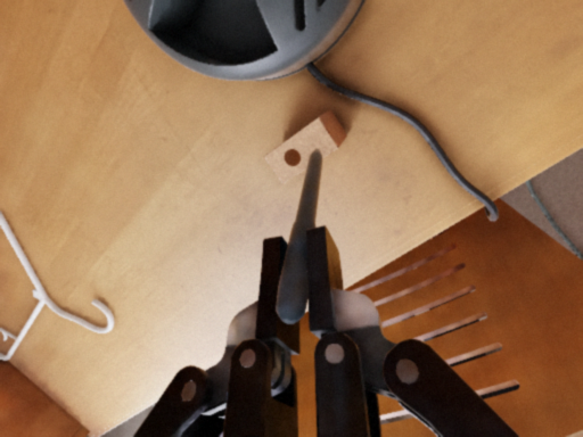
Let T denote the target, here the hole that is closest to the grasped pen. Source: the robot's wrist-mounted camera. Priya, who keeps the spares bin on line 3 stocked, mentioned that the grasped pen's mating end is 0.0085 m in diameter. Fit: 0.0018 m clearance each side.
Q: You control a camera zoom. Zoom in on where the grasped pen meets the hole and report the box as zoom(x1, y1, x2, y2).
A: zoom(250, 80, 380, 210)
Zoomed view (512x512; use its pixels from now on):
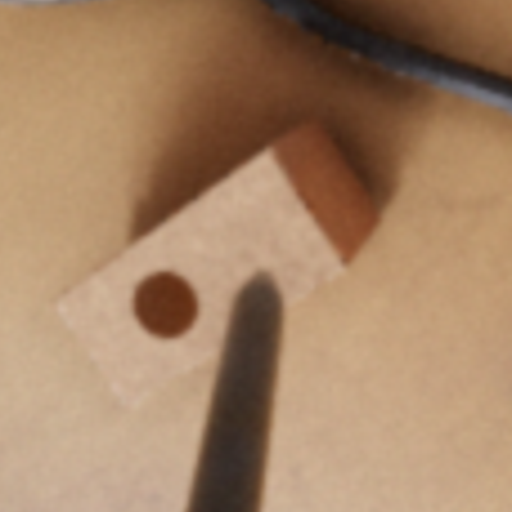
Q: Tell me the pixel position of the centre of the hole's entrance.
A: (165, 305)
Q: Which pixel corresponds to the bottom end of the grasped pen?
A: (263, 274)
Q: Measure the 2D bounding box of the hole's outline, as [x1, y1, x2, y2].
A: [132, 271, 198, 338]
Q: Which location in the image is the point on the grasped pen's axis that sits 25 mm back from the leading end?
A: (253, 332)
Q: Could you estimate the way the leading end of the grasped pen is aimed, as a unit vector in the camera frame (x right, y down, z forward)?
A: [0.13, -0.53, 0.84]
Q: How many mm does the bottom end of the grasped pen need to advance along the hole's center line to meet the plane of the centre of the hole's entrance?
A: 9 mm
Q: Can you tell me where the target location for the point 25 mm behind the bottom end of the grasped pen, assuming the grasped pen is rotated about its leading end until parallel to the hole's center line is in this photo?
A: (228, 311)
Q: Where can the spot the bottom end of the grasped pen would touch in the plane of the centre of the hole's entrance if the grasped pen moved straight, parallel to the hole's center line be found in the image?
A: (274, 263)
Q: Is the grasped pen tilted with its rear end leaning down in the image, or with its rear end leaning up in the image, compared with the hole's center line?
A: down
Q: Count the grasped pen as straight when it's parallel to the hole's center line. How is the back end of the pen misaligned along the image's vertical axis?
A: Tilted down
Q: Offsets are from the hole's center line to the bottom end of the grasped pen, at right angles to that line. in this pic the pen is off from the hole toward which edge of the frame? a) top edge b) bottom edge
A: a
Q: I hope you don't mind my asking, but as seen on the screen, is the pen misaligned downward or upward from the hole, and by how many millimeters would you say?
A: Upward, 9 mm
